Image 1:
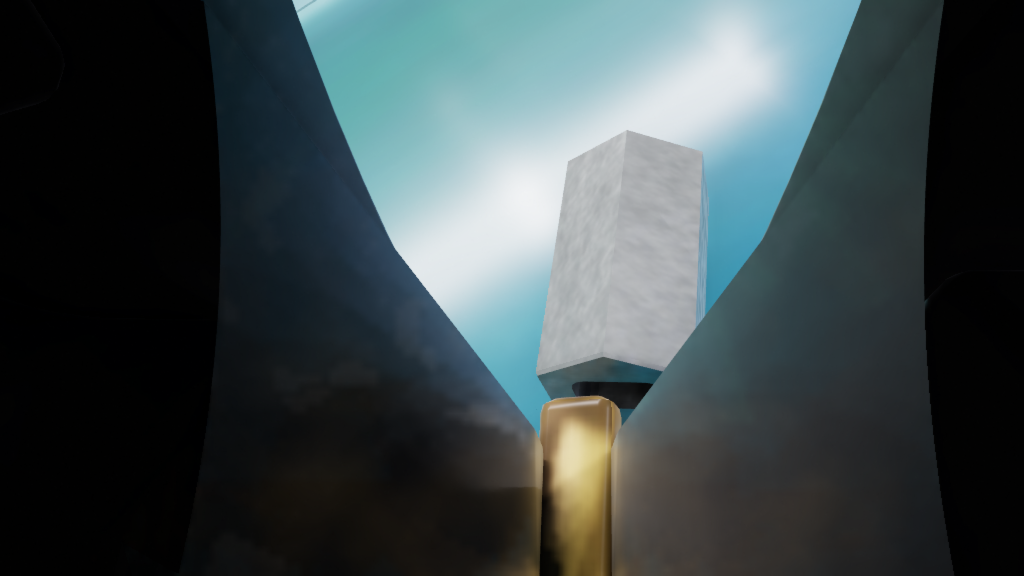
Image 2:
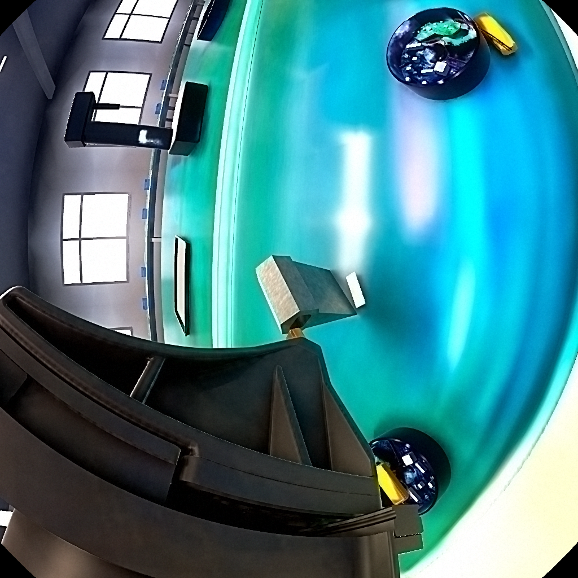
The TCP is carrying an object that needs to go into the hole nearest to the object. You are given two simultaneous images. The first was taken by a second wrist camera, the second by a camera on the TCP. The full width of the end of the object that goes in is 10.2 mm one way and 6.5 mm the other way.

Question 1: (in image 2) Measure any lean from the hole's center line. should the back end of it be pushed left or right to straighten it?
left
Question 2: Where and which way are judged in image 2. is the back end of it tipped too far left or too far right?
right
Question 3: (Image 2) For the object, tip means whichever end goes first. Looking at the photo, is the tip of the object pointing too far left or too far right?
It's pointing too far left.
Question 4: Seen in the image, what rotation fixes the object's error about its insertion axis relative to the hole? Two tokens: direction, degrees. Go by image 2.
clockwise 5.4
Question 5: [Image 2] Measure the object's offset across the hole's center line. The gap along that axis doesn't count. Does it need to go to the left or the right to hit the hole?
right
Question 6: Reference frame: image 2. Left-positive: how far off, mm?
6.4 mm
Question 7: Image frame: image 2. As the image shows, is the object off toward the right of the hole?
No
